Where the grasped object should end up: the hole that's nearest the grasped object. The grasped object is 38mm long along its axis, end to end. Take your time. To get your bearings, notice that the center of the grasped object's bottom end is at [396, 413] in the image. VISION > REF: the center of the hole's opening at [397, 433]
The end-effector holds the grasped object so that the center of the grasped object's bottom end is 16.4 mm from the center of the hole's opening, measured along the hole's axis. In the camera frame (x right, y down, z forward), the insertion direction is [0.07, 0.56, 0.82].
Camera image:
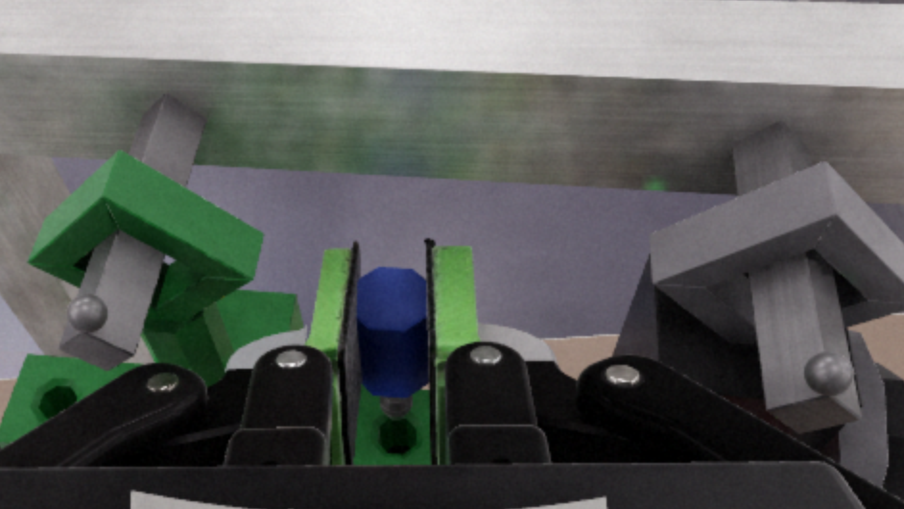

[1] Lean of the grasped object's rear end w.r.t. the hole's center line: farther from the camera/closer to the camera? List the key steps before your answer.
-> Leading end at [396, 413]
30 mm back along its center line: [392, 324]
If it were straight, that would be at [391, 345]
The difference has a component of 21.3 px farther from the camera
At about 4.59 px/mm, that's 21.3 / 4.59 = 4.6 mm
Its rear end leans asin(4.6 / 30) = 9° that way, so its leading end points closer to the camera
Final answer: Farther

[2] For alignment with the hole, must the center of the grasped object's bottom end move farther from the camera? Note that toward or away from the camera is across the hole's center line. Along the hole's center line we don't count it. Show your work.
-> Leading end at [396, 413], hole at [397, 433]
Gap along the axis ≈ 16.4 mm
Pushed straight in, it lands at [399, 444]
Its miss has a component of 11.5 px closer to the camera
Scale that way ≈ 4.04 px/mm
Offset = 11.5 / 4.04 = 2.8 mm
Final answer: Yes
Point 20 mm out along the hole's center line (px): [394, 394]
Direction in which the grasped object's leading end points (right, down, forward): [0.06, 0.68, 0.73]
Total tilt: 9°
